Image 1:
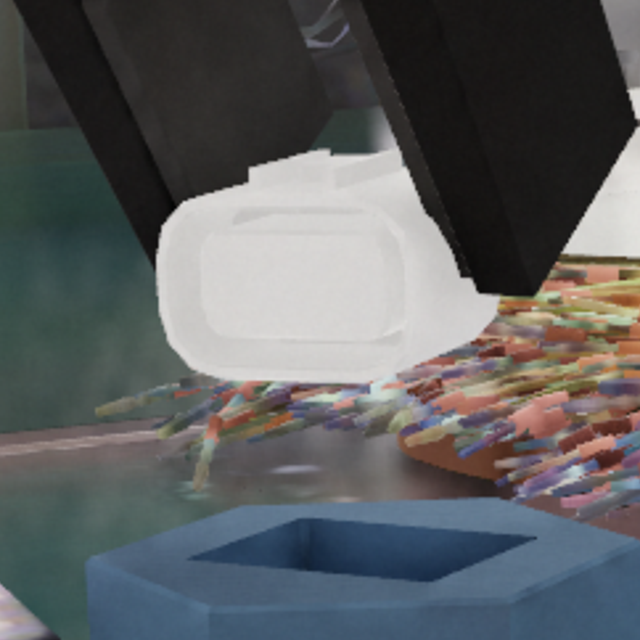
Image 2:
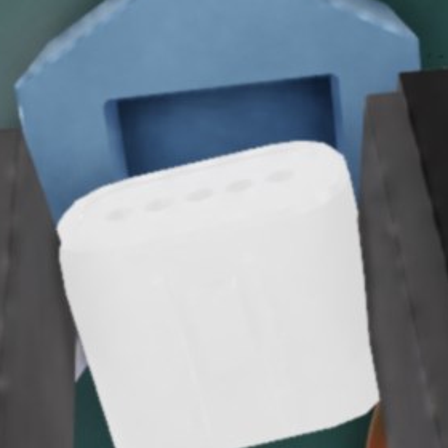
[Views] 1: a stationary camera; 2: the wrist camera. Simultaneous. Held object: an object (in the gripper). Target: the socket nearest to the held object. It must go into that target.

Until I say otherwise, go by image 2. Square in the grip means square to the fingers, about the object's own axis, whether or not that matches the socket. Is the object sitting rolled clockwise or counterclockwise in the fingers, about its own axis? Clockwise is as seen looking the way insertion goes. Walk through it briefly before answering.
Across its leading end, its midline runs from (122, 278) to (329, 229)
Square in the fingers, that would run from (119, 264) to (331, 243)
So it's rolled about 8° counterclockwise
So: counterclockwise
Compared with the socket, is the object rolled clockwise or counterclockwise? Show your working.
Across its leading end, its midline runs from (122, 278) to (329, 229)
Matched to the socket, that would run from (119, 266) to (331, 241)
So it's rolled about 7° counterclockwise
So: counterclockwise
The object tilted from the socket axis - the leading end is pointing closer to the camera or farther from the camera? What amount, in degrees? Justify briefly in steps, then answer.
If it were straight, the object would be seen about 24° from end-on
It's seen about 25° from end-on
Its back end leans 25 - 24 = 1° farther from the camera, so its leading end points closer to the camera
So: closer, 1 degree
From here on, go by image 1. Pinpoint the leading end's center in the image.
(336, 363)
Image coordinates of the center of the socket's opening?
(363, 548)
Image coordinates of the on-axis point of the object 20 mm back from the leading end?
(327, 173)
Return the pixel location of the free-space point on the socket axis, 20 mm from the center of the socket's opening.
(356, 362)
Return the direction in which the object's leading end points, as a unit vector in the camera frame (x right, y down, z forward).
[0.05, 0.98, 0.17]
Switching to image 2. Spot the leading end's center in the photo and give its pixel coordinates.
(225, 254)
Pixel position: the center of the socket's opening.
(231, 173)
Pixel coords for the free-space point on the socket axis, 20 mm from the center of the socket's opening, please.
(233, 234)
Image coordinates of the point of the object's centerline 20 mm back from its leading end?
(227, 347)
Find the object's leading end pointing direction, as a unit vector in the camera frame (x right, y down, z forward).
[-0.06, -0.27, 0.96]
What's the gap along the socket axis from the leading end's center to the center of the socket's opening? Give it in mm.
20.2 mm
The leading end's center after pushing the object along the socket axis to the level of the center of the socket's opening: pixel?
(224, 190)
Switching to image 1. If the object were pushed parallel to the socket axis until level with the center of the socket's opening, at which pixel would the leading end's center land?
(343, 551)
